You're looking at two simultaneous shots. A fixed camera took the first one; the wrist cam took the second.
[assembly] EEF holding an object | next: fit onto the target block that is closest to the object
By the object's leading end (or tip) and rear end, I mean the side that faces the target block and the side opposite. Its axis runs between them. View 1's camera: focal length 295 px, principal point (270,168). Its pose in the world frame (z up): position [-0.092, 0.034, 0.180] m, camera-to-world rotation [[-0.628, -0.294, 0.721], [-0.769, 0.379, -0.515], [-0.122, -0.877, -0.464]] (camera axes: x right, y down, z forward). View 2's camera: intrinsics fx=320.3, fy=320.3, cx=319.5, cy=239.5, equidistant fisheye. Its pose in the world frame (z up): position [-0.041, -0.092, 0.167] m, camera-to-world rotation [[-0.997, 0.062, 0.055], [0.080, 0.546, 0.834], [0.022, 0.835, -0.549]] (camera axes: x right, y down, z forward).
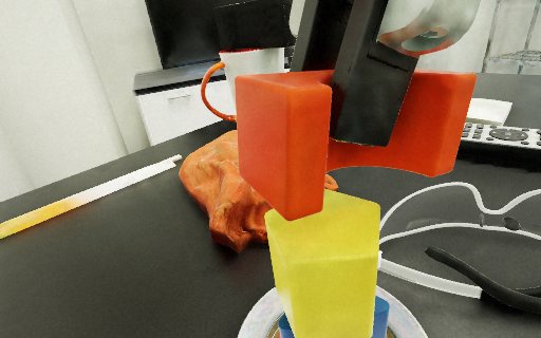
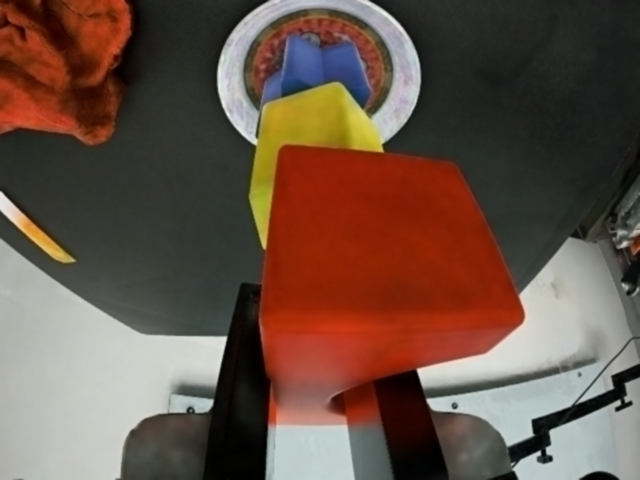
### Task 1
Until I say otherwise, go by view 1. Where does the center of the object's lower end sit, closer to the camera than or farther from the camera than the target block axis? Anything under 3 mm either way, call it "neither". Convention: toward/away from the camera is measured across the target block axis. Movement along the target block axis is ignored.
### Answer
neither

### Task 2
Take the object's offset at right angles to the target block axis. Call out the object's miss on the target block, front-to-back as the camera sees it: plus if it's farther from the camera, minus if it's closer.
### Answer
+2.0 mm

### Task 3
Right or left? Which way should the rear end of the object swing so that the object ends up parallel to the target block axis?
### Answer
left

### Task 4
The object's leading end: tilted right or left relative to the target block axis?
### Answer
left

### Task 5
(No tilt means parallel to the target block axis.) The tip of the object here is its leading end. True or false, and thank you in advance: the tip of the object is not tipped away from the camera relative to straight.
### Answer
True

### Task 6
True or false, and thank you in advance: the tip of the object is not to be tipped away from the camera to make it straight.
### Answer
False

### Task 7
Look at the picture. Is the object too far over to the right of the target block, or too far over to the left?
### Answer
right

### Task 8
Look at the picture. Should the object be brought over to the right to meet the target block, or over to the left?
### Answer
left
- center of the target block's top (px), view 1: (324,220)
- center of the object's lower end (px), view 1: (347,174)
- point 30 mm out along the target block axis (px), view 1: (320,136)
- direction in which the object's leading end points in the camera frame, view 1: [0.00, 0.92, 0.40]
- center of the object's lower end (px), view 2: (343,266)
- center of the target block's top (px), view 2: (323,225)
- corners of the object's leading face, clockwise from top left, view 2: (278,140), (457,160), (373,327), (276,325)
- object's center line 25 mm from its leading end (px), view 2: (352,377)
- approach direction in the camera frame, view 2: [-0.02, -0.84, 0.55]
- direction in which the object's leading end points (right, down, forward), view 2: [-0.02, -0.75, 0.66]
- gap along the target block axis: 16.1 mm
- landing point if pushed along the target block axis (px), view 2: (339,208)
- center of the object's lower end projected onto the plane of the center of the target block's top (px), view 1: (347,216)

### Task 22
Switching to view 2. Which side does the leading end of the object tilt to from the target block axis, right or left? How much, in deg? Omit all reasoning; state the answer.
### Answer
left, 1°

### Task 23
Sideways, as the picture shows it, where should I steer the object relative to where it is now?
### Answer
Further left

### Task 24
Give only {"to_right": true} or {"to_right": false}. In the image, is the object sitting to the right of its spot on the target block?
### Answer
{"to_right": true}

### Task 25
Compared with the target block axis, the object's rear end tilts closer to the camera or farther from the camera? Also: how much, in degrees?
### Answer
closer, 8°
